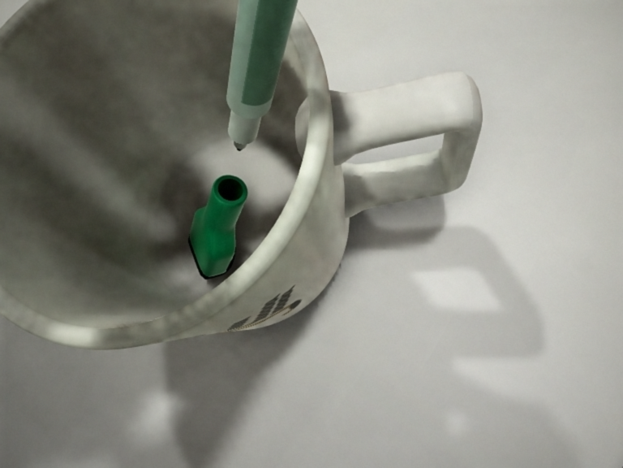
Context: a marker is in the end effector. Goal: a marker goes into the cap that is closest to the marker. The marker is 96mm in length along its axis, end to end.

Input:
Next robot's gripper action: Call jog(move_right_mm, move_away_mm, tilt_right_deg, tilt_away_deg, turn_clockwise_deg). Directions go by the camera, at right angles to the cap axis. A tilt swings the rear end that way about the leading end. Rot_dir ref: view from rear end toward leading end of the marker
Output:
jog(1.3, 1.1, 4, 4, 0)
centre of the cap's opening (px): [230, 189]
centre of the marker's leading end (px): [239, 149]
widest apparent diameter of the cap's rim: 26 px
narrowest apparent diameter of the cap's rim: 21 px
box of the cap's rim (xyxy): [217, 178, 242, 200]
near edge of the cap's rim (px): [226, 200]
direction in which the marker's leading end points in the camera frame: [-0.21, 0.38, 0.90]
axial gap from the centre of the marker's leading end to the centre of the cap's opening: 21.4 mm
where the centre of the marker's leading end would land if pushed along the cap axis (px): [224, 191]
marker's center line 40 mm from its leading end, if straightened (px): [277, 36]
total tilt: 6 deg
